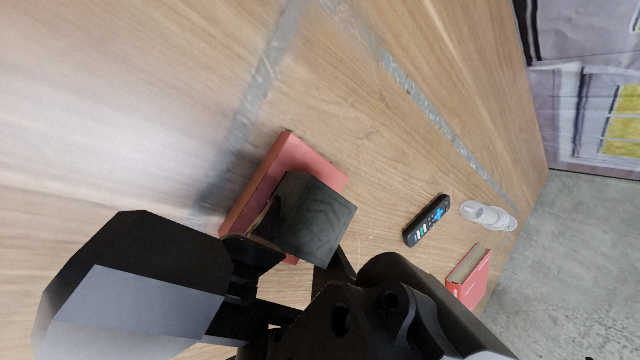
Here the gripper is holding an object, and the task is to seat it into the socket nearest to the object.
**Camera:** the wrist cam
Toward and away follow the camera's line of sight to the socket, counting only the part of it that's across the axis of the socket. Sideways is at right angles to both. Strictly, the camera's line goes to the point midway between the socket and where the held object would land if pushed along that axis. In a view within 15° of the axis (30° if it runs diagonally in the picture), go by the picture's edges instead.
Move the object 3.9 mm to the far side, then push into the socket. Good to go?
Not yet. Swing the object's rear end 5° toward the bottom of the picture and 9° to the far side, pivoting on its leading end. Roll it 2° counterclockwise, as seen from its rear end. Then make that move, and guide it straight in.
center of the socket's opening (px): (292, 208)
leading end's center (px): (293, 208)
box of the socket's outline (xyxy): [251, 169, 326, 242]
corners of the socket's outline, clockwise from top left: (286, 169), (326, 195), (297, 242), (251, 225)
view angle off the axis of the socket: 33°
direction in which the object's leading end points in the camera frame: [-0.48, -0.09, 0.87]
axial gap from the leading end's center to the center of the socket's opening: 7.7 mm
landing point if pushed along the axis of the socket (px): (290, 206)
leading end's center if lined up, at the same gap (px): (295, 211)
